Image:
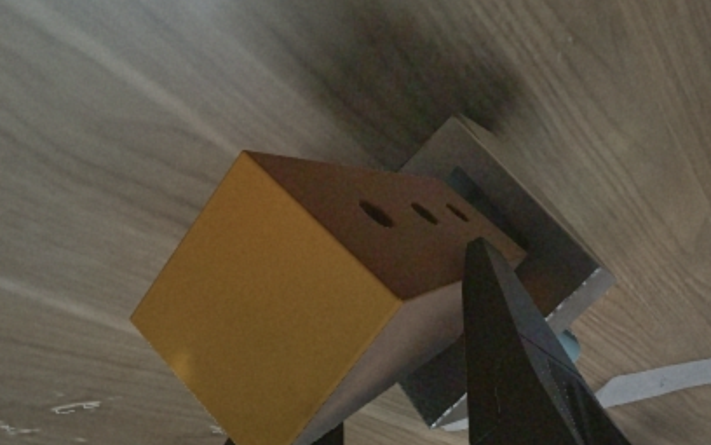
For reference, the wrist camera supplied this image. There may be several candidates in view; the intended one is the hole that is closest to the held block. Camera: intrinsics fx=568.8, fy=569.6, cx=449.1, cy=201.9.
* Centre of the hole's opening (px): x=452, y=242
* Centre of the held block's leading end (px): x=447, y=260
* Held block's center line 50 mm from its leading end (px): x=385, y=276
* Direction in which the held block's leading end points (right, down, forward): [0.32, 0.01, 0.95]
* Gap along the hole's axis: 6.6 mm
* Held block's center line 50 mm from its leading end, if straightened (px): x=373, y=236
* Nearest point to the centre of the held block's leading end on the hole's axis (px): x=444, y=239
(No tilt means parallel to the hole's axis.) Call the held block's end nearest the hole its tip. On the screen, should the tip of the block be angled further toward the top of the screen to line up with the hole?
No
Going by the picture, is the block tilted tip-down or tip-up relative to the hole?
tip-up
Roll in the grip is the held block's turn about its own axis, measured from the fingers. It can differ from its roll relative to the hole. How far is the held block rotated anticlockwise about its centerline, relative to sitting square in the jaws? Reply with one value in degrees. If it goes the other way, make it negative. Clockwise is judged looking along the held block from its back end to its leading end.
25
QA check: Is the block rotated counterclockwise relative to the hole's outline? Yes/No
Yes
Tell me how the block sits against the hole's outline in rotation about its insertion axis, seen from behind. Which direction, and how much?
Counterclockwise, 5 degrees
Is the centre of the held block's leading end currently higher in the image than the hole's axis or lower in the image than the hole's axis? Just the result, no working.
Lower
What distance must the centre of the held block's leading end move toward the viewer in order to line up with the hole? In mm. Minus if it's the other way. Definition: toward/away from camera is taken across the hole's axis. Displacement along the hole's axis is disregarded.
-3.7
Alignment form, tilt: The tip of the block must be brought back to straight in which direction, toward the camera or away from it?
The tip must be brought back 8° toward the camera.
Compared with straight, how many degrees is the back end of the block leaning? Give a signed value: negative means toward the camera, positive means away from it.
-8°
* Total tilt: 13 deg
